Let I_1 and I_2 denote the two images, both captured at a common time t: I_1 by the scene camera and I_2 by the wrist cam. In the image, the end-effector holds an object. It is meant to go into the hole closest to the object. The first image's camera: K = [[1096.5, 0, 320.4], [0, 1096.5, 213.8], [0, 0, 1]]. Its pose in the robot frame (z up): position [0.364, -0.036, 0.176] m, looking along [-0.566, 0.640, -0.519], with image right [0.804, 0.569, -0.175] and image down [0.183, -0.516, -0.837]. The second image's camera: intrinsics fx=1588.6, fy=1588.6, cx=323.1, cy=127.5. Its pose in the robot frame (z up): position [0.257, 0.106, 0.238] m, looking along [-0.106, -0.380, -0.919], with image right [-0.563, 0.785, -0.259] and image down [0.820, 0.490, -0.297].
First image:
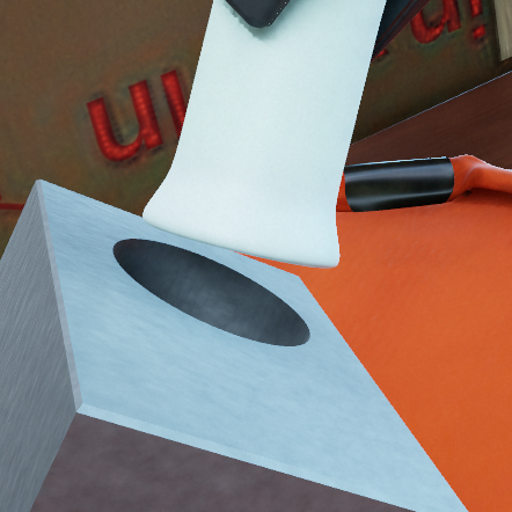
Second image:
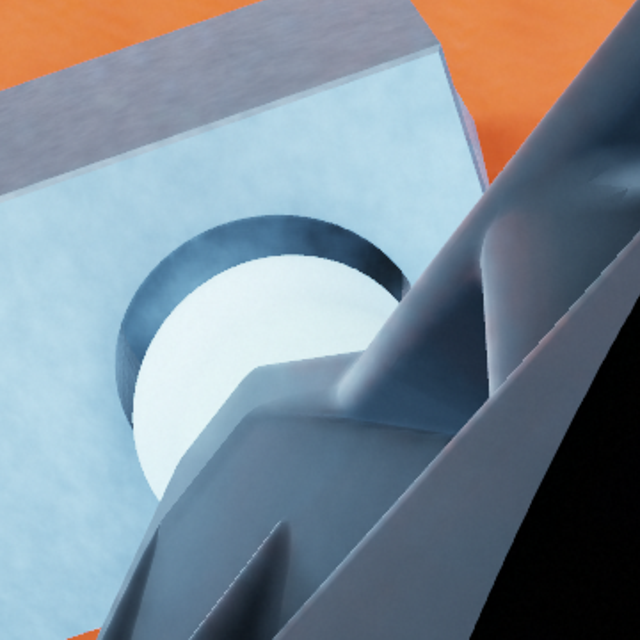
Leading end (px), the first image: [239, 245]
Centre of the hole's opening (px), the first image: [213, 290]
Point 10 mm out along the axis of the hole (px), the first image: [242, 230]
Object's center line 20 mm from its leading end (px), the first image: [272, 112]
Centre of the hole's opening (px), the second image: [274, 362]
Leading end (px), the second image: [283, 404]
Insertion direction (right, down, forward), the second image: [-0.11, -0.30, 0.95]
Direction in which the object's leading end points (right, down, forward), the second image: [-0.27, -0.10, 0.96]
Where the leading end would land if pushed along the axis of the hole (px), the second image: [276, 368]
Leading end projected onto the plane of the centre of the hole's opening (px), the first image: [217, 291]
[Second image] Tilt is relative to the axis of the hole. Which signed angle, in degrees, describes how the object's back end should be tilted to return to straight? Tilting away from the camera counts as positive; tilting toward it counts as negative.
+10°
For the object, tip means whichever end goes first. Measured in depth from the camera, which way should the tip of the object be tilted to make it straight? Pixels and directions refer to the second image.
Toward the camera
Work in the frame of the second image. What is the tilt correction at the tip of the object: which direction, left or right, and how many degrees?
Right, 11°
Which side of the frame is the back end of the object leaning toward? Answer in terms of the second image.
Right
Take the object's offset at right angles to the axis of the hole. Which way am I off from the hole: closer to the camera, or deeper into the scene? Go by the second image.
Deeper into the scene.
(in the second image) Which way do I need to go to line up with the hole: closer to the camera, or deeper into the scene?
Closer to the camera.
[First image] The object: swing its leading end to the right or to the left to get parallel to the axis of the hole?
Left
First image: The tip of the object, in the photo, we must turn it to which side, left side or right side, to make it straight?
left
